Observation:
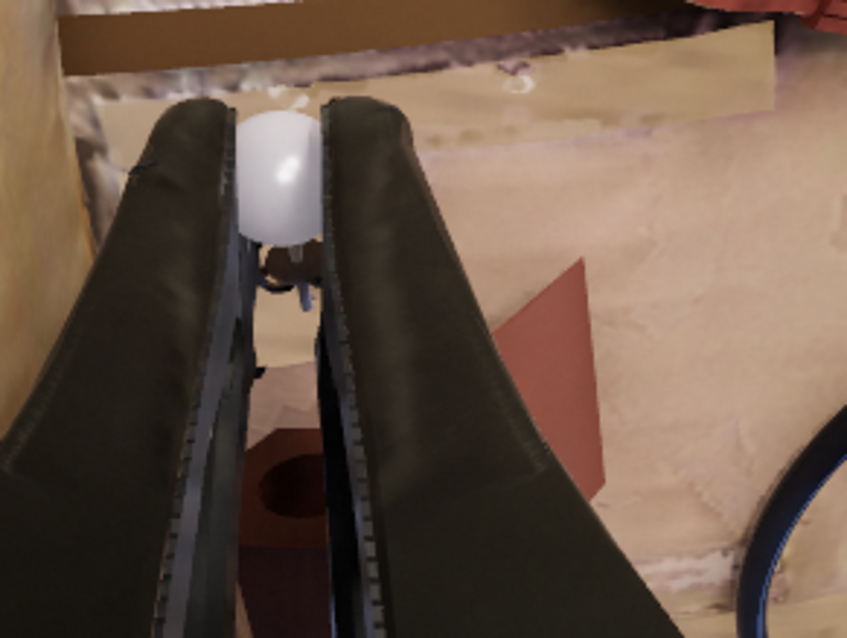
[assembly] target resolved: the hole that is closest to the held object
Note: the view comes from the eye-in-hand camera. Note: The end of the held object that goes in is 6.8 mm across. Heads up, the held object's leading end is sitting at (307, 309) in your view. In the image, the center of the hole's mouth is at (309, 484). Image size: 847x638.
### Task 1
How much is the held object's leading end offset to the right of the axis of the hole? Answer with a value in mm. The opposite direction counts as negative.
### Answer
2.4
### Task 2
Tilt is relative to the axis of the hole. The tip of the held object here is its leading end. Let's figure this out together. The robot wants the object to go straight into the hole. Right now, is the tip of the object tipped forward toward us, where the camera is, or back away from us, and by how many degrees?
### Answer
Back away from us, 15 degrees.
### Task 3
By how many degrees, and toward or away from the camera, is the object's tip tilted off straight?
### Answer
15 degrees, away from the camera.
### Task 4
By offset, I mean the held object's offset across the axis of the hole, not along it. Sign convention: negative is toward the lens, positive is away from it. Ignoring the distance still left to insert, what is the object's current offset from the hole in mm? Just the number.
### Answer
1.6
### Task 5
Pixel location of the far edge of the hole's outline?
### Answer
(304, 454)
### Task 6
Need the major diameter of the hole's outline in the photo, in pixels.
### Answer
107 px
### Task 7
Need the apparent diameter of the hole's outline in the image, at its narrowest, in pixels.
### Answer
63 px
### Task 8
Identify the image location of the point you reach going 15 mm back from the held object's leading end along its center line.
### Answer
(278, 162)
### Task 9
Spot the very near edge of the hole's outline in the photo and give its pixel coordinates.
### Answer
(315, 516)
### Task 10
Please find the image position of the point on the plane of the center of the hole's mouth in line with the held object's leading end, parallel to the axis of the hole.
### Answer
(338, 467)
